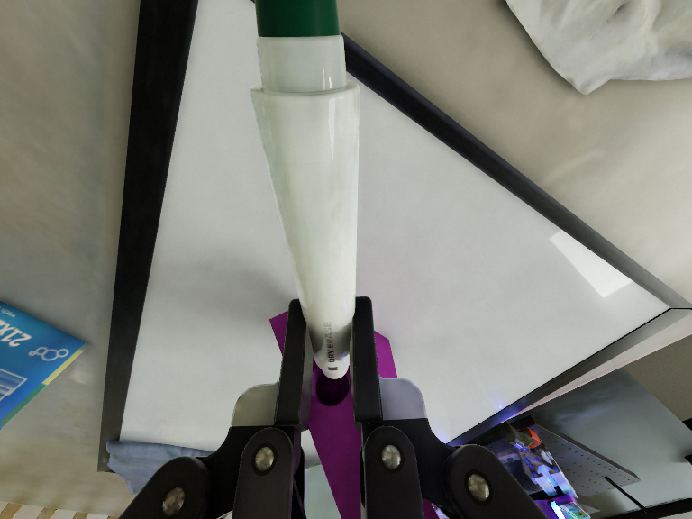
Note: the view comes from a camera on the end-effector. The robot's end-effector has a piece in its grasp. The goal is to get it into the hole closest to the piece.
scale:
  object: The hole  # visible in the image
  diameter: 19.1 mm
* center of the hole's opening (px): (329, 382)
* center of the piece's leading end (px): (335, 365)
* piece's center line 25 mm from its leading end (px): (332, 341)
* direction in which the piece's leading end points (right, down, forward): [0.01, 0.71, 0.70]
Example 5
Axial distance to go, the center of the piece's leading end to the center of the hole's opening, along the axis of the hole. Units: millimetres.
Unclear from nearly end-on: probably 0 to 5 mm. A side view would help.
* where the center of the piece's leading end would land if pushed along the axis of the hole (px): (335, 366)
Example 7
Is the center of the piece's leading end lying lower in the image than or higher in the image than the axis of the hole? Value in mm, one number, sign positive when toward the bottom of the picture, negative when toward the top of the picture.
-7.3
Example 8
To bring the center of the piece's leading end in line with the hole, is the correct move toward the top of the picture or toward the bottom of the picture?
down
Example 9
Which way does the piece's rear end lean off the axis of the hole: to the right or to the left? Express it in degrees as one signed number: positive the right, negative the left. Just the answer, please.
-1
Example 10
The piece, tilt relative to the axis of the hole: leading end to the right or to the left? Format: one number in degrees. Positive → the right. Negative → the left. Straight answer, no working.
1
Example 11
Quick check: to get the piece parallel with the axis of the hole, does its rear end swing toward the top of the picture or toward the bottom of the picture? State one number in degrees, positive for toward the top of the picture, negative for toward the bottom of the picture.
-13
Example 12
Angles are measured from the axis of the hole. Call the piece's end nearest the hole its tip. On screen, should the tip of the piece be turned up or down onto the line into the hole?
up
